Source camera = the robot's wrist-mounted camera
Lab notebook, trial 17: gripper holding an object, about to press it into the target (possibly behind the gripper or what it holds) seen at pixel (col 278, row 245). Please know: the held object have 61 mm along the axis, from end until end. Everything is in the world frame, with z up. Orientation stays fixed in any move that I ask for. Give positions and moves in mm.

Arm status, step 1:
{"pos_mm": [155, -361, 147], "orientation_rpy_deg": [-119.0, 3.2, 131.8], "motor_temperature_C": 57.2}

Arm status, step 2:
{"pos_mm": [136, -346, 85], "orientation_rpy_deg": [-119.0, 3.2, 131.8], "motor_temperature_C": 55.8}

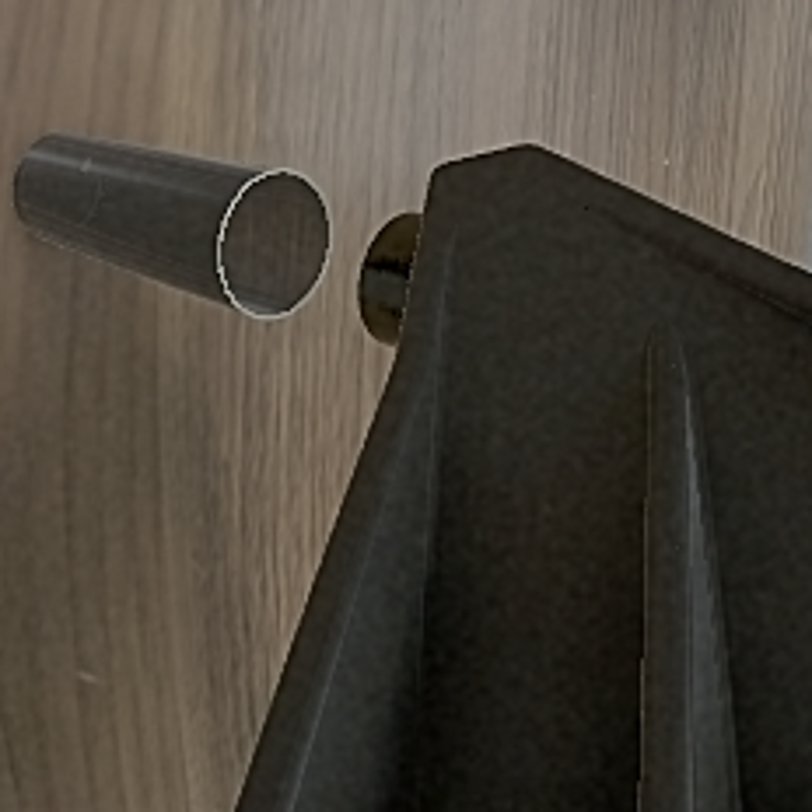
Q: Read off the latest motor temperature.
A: 55.8 C

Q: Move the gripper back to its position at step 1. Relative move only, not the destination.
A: [19, -15, 62]

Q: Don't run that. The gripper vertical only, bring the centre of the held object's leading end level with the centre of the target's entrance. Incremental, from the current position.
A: [0, 0, -17]

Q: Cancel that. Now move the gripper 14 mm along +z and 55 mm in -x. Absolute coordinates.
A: [81, -346, 99]
